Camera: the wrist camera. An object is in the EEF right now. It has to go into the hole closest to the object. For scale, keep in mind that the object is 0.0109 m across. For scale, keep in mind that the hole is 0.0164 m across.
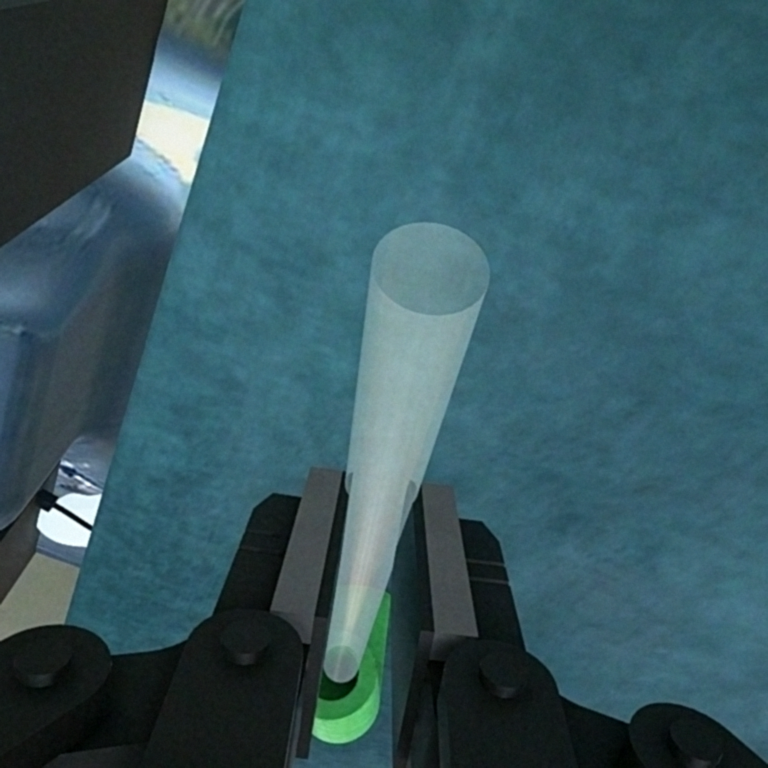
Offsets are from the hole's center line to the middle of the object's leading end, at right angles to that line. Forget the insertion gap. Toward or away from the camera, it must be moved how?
Toward the camera
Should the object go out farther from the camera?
No
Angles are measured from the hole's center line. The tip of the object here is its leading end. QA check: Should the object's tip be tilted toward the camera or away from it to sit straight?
The tip should be tilted 8° toward the camera.
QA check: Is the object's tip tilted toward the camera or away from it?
The tip is tilted 8° away from the camera.
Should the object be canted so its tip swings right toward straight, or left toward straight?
Right
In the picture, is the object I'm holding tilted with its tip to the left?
Yes
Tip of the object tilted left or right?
Left
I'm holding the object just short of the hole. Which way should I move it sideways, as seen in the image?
Left.
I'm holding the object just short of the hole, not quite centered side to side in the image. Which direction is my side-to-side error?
Rightward.
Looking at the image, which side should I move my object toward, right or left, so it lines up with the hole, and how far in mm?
Left, 3.3 mm
